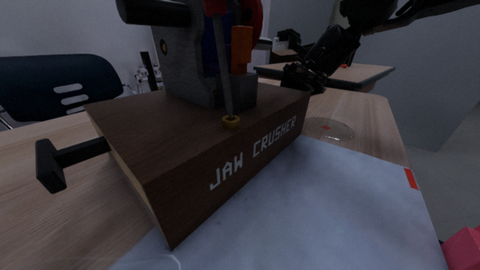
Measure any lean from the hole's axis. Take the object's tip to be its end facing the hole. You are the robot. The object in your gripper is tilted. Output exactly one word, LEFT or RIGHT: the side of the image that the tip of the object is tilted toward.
RIGHT
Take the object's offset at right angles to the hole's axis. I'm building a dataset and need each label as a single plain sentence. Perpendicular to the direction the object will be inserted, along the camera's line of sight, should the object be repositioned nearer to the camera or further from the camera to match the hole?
It should be repositioned further from the camera.
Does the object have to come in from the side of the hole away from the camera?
No
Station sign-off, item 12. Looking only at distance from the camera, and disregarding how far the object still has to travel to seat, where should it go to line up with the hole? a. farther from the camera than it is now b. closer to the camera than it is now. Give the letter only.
a
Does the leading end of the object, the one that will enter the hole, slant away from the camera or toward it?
toward
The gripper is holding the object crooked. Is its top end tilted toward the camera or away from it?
away
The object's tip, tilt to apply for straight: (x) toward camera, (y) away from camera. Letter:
y
